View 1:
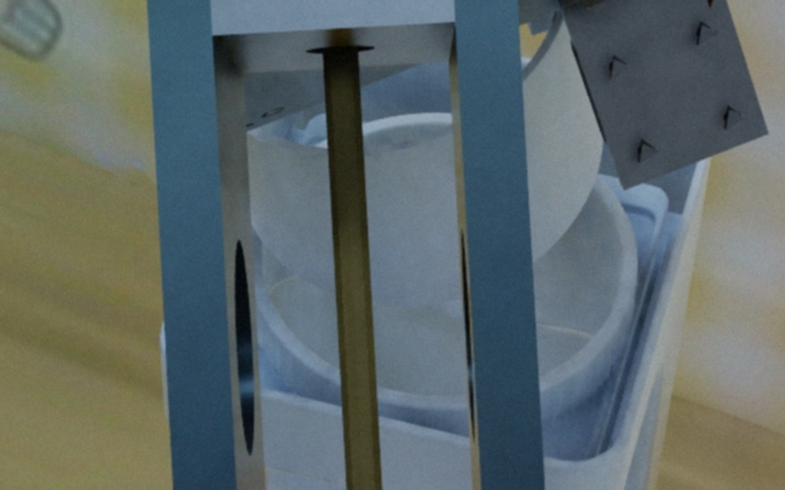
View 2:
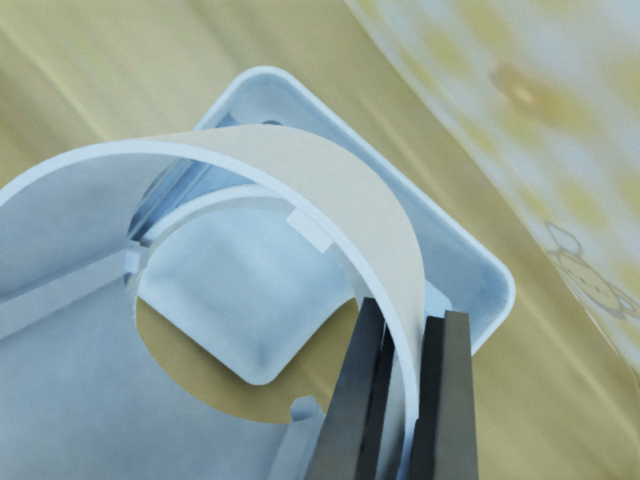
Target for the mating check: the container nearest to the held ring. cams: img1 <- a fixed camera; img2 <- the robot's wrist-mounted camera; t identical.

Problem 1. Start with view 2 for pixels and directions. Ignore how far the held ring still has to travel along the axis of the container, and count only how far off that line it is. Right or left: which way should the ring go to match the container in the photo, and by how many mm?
Right, 1.1 mm
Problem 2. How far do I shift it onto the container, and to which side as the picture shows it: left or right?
1.1 mm to the right
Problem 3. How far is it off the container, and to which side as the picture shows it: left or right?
1.1 mm to the left
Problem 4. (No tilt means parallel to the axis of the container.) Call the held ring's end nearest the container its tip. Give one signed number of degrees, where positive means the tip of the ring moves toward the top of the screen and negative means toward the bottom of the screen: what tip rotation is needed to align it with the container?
-5.8
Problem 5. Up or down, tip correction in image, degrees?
Down 5.8°
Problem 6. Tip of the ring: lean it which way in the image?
Left
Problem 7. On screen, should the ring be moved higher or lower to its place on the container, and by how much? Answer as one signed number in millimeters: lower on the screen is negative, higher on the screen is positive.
-14.5 mm
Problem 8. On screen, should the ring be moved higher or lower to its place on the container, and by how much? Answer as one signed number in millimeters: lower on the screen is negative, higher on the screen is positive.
-14.5 mm
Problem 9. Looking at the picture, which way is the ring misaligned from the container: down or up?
Up
